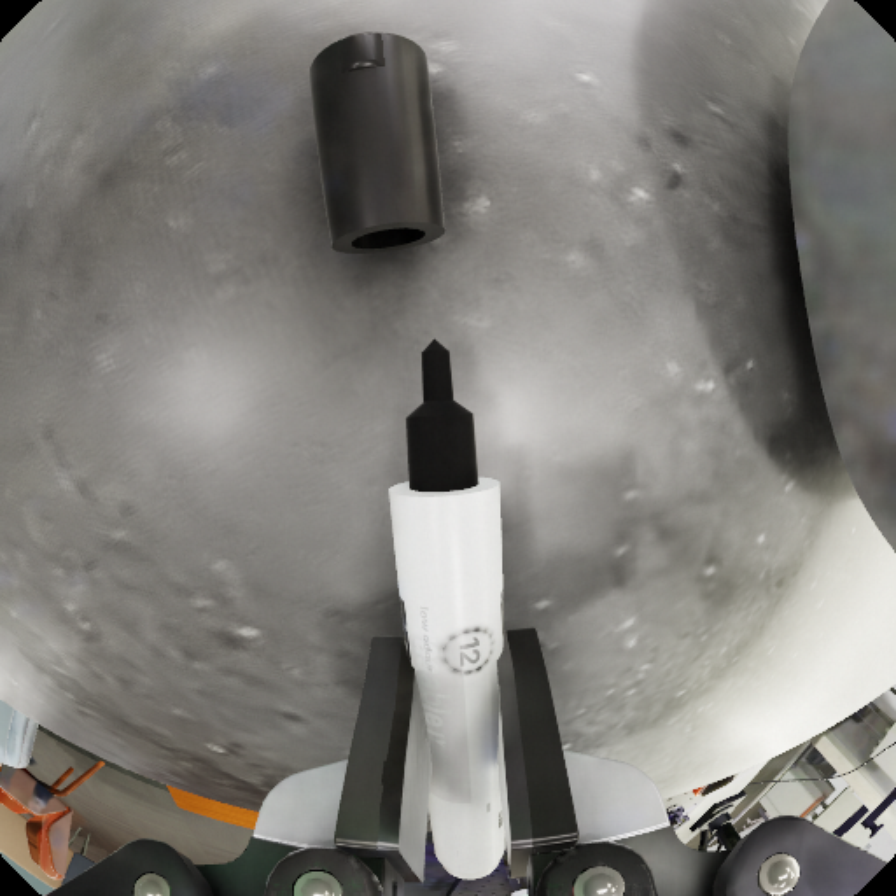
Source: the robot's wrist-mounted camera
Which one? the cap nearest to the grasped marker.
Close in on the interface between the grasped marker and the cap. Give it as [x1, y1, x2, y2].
[200, 170, 620, 590]
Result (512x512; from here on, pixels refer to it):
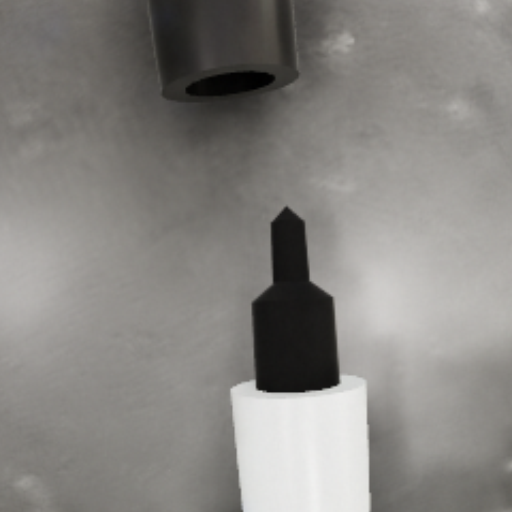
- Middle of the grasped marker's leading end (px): (286, 205)
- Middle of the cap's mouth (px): (230, 84)
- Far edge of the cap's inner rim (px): (233, 94)
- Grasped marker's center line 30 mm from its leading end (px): (303, 457)
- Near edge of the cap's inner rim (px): (226, 72)
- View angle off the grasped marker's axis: 79 deg
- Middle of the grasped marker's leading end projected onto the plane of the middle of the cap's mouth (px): (269, 79)
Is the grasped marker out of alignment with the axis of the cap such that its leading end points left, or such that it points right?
Right
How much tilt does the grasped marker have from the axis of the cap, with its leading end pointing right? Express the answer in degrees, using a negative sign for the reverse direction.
4
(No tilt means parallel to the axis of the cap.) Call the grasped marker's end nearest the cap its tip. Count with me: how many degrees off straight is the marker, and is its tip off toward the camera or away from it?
10 degrees, away from the camera.
